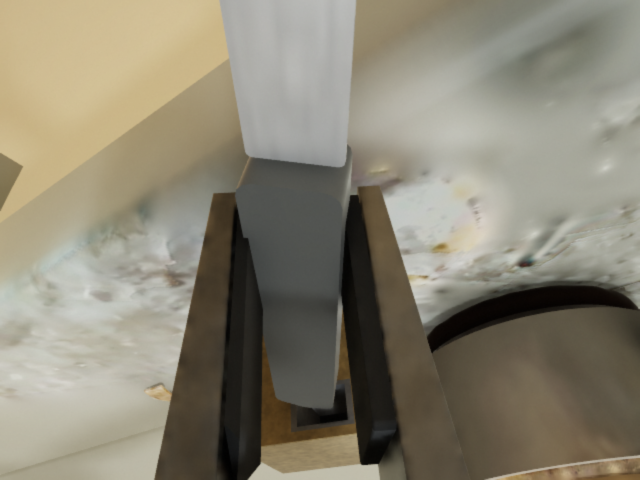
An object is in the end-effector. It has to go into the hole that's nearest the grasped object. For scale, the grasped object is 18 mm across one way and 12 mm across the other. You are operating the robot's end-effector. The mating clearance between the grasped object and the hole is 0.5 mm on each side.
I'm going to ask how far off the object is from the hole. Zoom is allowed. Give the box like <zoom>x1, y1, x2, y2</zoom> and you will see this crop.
<zoom>170, 230, 410, 470</zoom>
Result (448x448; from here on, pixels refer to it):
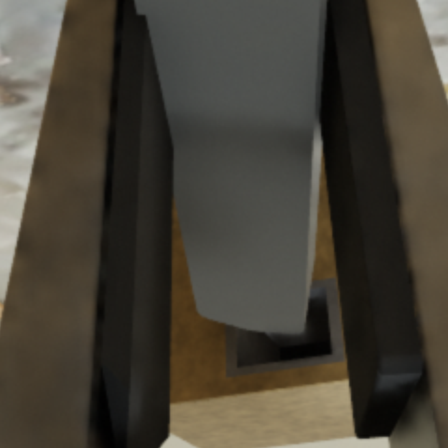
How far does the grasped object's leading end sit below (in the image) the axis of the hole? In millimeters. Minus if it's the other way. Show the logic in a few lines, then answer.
Leading end at (257, 295), hole at (282, 326)
Gap along the axis ≈ 23.3 mm
Pushed straight in, it lands at (290, 333)
Its miss has a component of 7.8 px down in the image
Scale that way ≈ 5.22 px/mm
Offset = 7.8 / 5.22 = 1.5 mm
Final answer: 1.5
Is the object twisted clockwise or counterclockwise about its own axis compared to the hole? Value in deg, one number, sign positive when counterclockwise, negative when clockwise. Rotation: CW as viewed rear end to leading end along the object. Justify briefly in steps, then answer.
Across its leading end, its midline runs from (229, 291) to (285, 300)
Matched to the hole, that would run from (228, 297) to (286, 294)
So it's rolled about 13° clockwise
Final answer: -13
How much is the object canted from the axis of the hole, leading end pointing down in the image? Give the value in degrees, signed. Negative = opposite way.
1
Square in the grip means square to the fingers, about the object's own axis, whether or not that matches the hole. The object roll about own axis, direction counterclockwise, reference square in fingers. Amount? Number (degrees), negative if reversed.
-13
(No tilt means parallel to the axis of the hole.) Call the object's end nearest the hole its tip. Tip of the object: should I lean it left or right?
Right.
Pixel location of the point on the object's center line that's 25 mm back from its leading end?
(254, 237)
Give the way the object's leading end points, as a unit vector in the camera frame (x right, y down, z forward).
[0.00, 0.62, 0.79]
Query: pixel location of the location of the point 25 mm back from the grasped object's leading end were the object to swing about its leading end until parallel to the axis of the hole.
(211, 242)
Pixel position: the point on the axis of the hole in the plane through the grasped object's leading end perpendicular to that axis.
(248, 288)
